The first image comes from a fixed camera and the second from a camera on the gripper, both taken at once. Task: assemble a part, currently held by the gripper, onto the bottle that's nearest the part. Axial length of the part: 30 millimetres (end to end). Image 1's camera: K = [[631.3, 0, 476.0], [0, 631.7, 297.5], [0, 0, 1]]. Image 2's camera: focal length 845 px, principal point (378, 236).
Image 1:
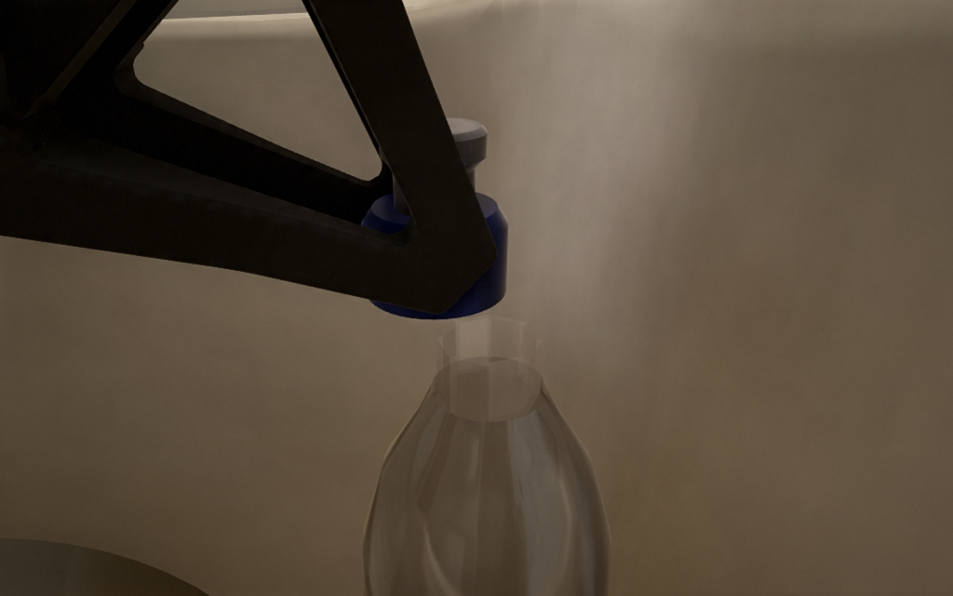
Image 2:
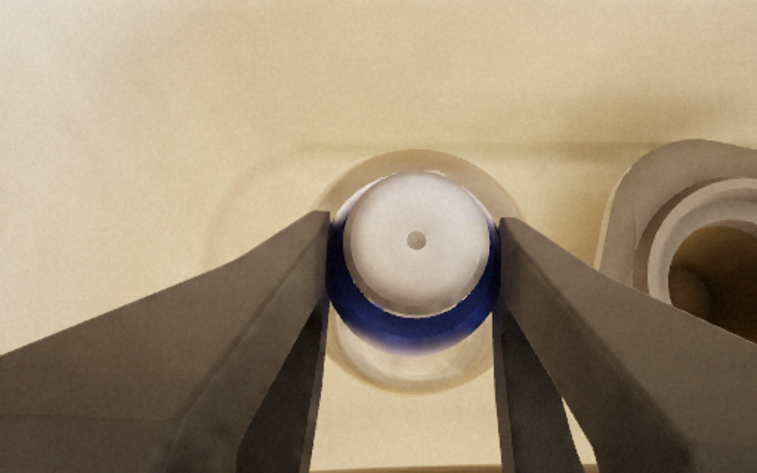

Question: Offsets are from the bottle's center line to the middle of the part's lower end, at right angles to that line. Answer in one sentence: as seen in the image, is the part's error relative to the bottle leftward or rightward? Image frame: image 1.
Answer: Its error is leftward.
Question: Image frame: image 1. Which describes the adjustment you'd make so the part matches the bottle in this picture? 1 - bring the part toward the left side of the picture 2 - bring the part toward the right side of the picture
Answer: 2
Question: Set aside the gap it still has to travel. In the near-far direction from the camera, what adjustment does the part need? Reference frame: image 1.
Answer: Move it farther from the camera.
